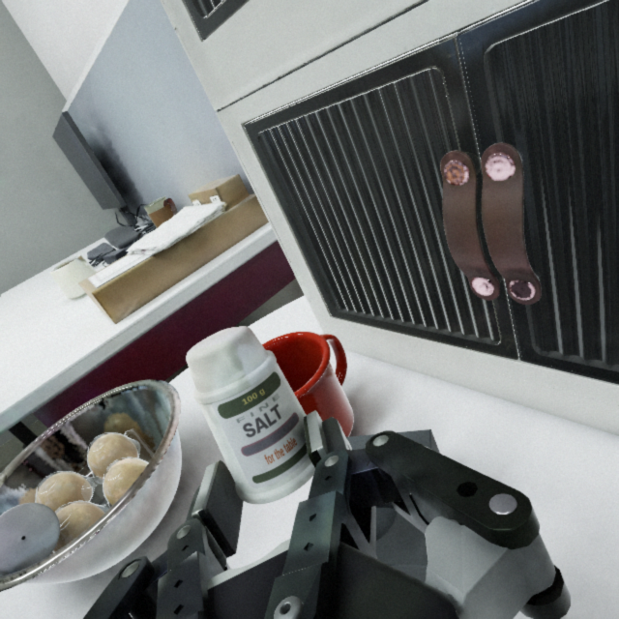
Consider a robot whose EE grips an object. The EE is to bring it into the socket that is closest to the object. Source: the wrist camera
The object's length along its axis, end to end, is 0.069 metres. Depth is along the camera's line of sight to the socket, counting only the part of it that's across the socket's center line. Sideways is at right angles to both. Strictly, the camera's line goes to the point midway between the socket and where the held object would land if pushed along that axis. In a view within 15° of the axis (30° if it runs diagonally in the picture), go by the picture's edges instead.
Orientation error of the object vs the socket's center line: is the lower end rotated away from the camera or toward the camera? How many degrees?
Toward, 15.1°
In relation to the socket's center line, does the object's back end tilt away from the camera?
Yes
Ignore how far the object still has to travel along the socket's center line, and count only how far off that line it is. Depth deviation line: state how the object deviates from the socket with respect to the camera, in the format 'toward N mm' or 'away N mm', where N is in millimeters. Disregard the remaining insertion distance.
toward 15.6 mm
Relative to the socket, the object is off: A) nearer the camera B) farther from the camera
A
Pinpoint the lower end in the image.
[282, 467]
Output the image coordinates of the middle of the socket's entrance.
[360, 506]
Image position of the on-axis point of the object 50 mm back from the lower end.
[233, 374]
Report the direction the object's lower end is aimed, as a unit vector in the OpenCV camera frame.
[0.41, 0.89, 0.21]
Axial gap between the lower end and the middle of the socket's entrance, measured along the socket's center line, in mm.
77.4 mm
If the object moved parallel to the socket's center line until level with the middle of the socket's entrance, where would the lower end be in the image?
[341, 553]
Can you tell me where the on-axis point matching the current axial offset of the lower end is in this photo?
[309, 420]
